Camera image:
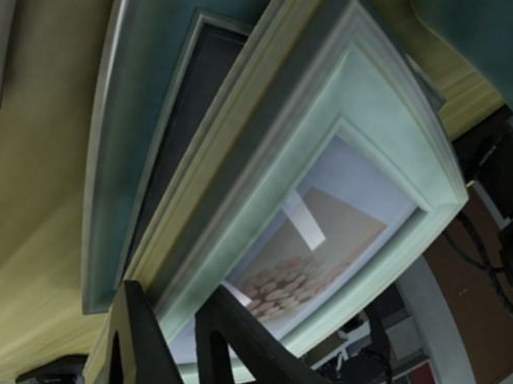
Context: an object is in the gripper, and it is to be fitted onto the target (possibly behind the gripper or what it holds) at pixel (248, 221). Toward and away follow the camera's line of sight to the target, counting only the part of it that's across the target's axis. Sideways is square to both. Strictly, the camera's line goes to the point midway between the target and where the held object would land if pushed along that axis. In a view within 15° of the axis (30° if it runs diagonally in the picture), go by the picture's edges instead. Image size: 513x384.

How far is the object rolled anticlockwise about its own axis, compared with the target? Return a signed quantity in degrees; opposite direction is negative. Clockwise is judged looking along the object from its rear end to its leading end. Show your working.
Across its leading end, its midline runs from (186, 366) to (413, 111)
Matched to the target, that would run from (209, 363) to (393, 90)
So it's rolled about 11° clockwise
=> -11
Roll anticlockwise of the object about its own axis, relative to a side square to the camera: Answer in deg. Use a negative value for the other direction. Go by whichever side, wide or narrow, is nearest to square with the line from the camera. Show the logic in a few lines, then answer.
Across its leading end, its midline runs from (186, 366) to (413, 111)
Square to the camera, that would run from (115, 360) to (424, 186)
So it's rolled about 35° anticlockwise
=> 35
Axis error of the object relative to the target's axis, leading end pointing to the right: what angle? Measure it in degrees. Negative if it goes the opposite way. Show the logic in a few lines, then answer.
Leading end at (274, 282)
20 mm back along its center line: (293, 317)
If it were straight, that would be at (290, 321)
The difference has a component of 3.7 px to the right
At about 2.23 px/mm, that's 3.7 / 2.23 = 1.7 mm
Its rear end leans asin(1.7 / 20) = 5° that way, so its leading end points to the left
=> -5
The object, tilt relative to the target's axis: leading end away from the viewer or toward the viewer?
away
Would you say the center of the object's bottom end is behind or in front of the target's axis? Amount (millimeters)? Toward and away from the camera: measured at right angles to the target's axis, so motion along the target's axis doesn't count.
behind, 17.6 mm
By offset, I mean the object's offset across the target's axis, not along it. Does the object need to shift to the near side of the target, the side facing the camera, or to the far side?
near
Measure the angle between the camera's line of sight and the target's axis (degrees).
61 degrees
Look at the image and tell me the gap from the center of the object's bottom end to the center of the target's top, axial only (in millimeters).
26.2 mm
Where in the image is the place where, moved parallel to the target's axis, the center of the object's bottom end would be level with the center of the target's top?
(254, 236)
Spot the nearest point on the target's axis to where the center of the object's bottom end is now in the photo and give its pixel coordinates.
(270, 271)
